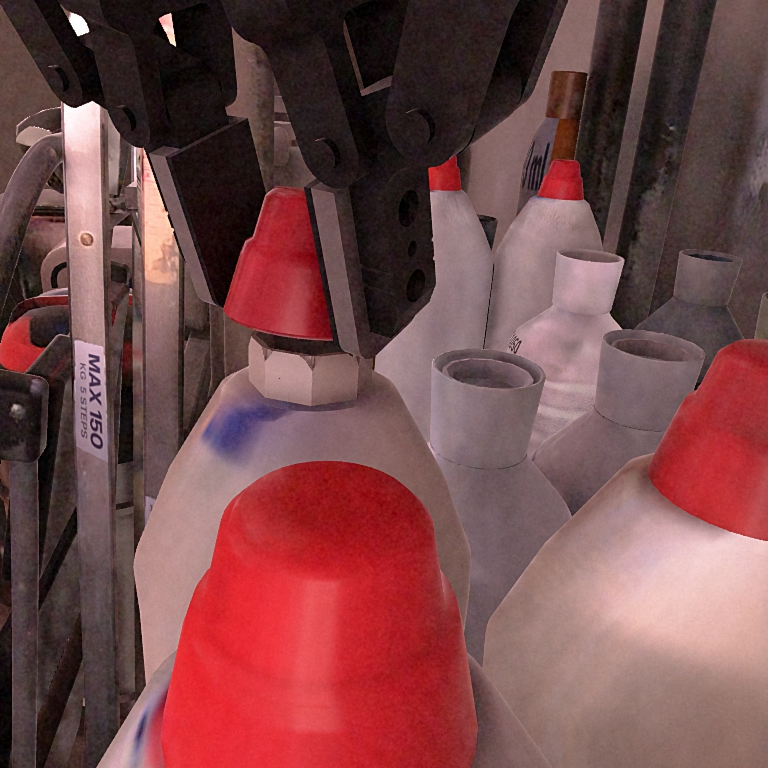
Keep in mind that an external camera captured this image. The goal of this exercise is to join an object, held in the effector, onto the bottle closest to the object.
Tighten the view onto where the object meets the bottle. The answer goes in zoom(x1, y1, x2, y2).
zoom(200, 170, 460, 430)
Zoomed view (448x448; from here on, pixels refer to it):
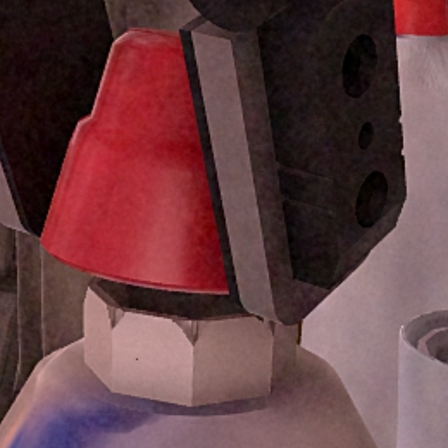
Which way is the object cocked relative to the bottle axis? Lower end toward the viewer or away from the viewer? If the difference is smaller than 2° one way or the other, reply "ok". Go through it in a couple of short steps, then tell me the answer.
If it were straight, the object would be seen about 72° from end-on
It's seen about 77° from end-on
Its rear end leans 77 - 72 = 5° away from the viewer, so its lower end points toward the viewer
So: toward
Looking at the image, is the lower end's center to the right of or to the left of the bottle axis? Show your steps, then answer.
Lower end at (177, 258), bottle at (193, 285)
Gap along the axis ≈ 4.5 mm
Pushed straight on, it lands at (176, 291)
Its miss has a component of 16.4 px to the left
Scale that way ≈ 7.57 px/mm
Offset = 16.4 / 7.57 = 2.2 mm
So: left
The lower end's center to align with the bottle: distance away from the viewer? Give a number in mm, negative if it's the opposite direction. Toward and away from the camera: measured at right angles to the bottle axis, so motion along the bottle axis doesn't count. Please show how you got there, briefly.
Lower end at (177, 258), bottle at (193, 285)
Gap along the axis ≈ 4.5 mm
Pushed straight on, it lands at (176, 291)
Its miss has a component of 7.5 px toward the viewer
Scale that way ≈ 2.44 px/mm
Offset = 7.5 / 2.44 = 3.1 mm
So: 3.1
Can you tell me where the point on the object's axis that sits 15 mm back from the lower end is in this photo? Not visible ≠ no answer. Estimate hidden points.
(188, 143)
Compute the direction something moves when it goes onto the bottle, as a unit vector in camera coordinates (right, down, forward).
[-0.07, 0.92, 0.38]
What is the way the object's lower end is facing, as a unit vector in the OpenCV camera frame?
[-0.13, 0.94, 0.30]
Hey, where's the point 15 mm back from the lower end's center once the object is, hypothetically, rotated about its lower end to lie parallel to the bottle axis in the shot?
(179, 144)
